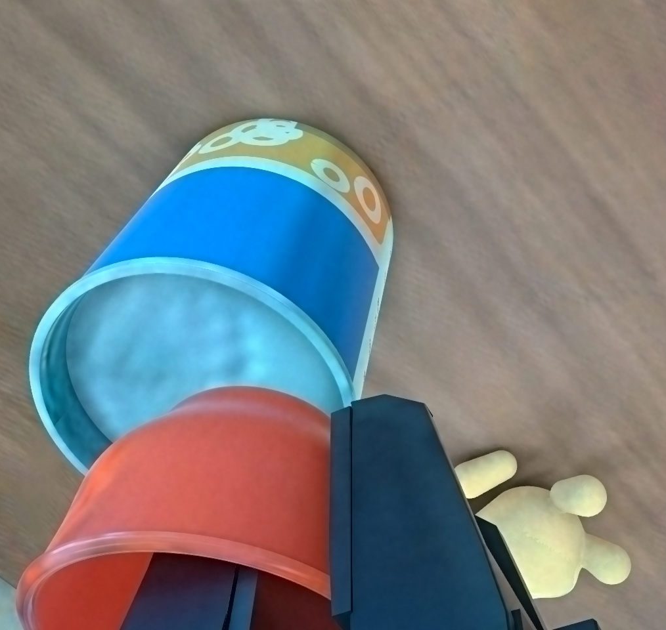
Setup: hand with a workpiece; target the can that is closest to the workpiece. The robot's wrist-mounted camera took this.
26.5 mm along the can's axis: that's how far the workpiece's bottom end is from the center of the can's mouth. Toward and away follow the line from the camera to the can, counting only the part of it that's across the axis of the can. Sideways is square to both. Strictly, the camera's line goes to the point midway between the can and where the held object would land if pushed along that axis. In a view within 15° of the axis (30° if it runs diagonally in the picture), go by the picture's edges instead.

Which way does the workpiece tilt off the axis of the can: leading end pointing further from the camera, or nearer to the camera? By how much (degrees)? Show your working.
If it were straight, the workpiece would be seen about 44° from end-on
It's seen about 52° from end-on
Its tail end leans 52 - 44 = 8° further from the camera, so its leading end points nearer to the camera
Answer: nearer, 8°
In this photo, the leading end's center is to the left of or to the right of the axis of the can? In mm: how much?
right, 13.0 mm
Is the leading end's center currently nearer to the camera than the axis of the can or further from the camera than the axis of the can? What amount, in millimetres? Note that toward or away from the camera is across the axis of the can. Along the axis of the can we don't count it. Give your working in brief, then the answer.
Leading end at (260, 445), can at (189, 411)
Gap along the axis ≈ 26.5 mm
Pushed straight in, it lands at (296, 345)
Its miss has a component of 102.0 px nearer to the camera
Scale that way ≈ 4.24 px/mm
Offset = 102.0 / 4.24 = 24.1 mm
Answer: nearer, 24.1 mm
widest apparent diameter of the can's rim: 317 px
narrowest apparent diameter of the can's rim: 233 px
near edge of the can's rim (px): (237, 290)
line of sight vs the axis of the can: 43°
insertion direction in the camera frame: [0.16, -0.53, 0.84]
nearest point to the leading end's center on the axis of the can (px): (140, 513)
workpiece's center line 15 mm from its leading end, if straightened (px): (234, 520)
